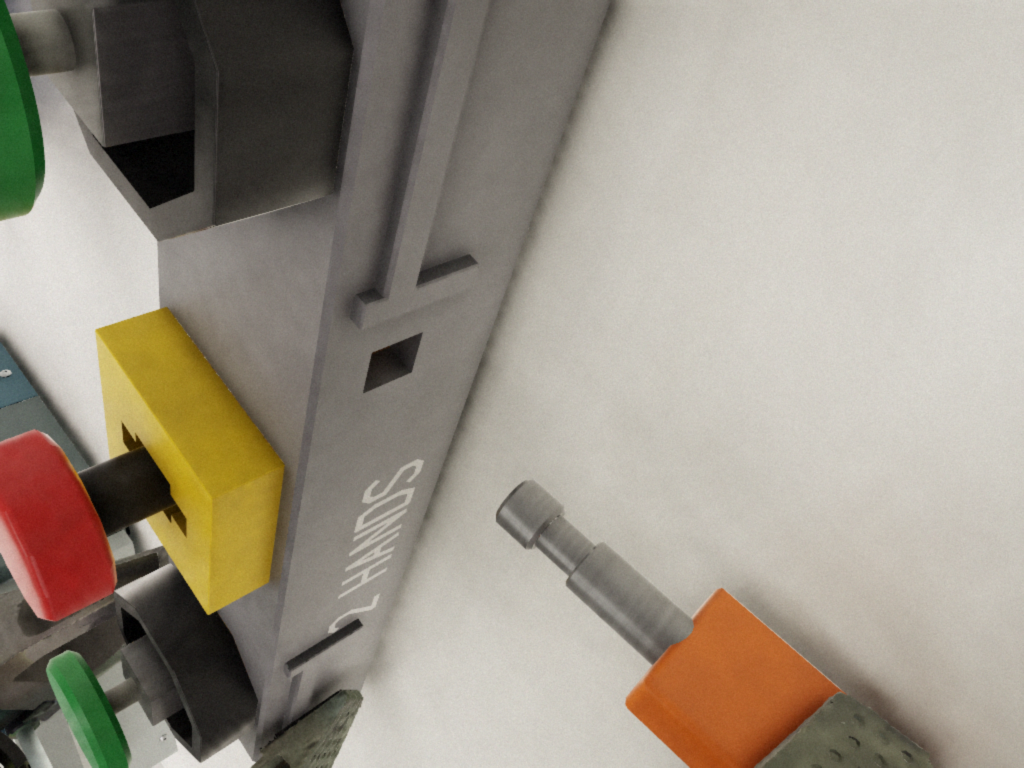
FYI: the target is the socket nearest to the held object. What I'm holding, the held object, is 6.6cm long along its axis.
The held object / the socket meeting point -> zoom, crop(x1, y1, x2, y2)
crop(240, 288, 720, 768)
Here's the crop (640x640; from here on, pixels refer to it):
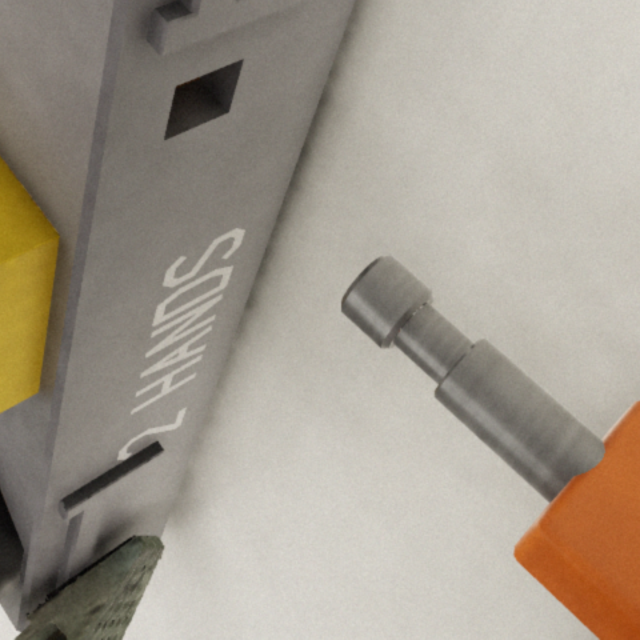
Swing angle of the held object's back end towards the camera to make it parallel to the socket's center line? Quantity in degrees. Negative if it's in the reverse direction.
+4
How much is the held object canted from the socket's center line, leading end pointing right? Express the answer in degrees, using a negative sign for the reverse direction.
-7
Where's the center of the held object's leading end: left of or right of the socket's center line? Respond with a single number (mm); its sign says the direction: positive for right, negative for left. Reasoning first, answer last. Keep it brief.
Leading end at [363, 280], socket at [203, 99]
Gap along the axis ≈ 28.6 mm
Pushed straight in, it lands at [203, 97]
Its miss has a component of 1.8 px right
Scale that way ≈ 8.82 px/mm
Offset = 1.8 / 8.82 = 0.2 mm
Final answer: +0.2
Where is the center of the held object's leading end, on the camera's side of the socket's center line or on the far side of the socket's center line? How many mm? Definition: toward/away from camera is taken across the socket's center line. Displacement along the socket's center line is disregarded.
camera's side, 0.3 mm
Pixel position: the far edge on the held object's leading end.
[368, 286]
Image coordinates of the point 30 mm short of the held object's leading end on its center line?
[588, 482]
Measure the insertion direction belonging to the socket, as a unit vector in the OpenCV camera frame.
[-0.64, -0.68, 0.37]
